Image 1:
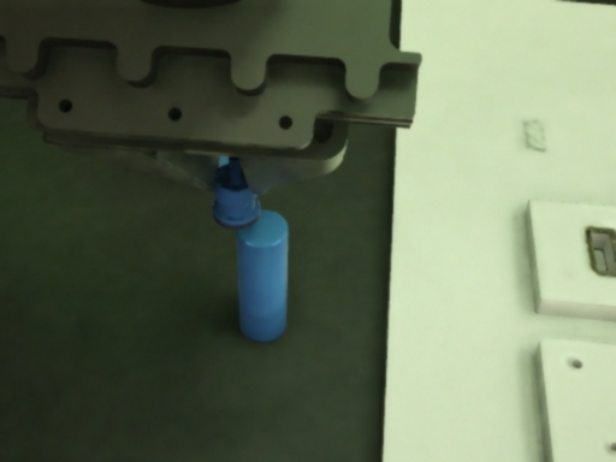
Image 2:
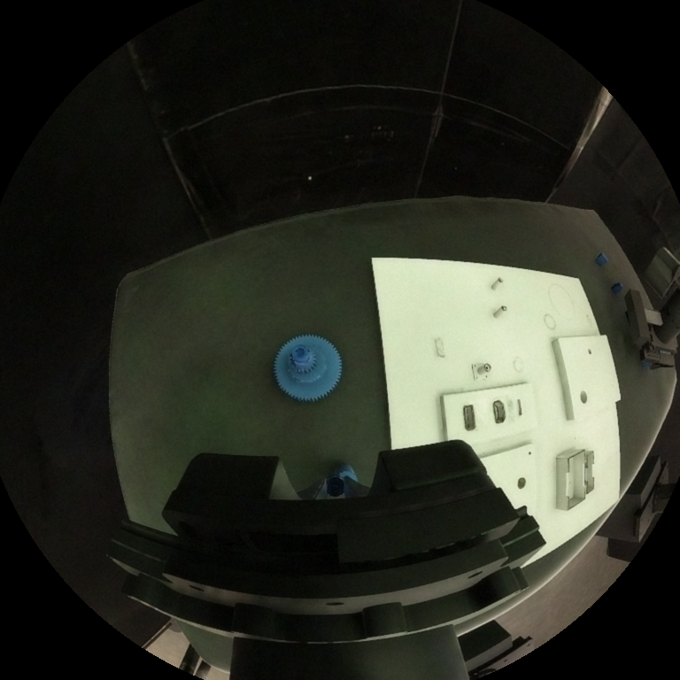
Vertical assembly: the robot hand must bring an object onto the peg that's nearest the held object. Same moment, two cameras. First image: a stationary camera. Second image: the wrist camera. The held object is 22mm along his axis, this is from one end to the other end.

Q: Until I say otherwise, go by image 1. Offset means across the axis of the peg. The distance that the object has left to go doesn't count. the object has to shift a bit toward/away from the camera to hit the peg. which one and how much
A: toward, 1 mm
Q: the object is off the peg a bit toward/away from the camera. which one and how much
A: away, 1 mm
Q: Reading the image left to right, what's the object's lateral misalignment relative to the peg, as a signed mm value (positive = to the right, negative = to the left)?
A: -8 mm
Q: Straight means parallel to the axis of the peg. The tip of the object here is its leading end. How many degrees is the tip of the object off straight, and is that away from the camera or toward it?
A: 3°, toward the camera
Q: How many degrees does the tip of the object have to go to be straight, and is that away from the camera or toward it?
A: 3°, away from the camera
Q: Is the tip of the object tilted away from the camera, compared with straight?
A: No
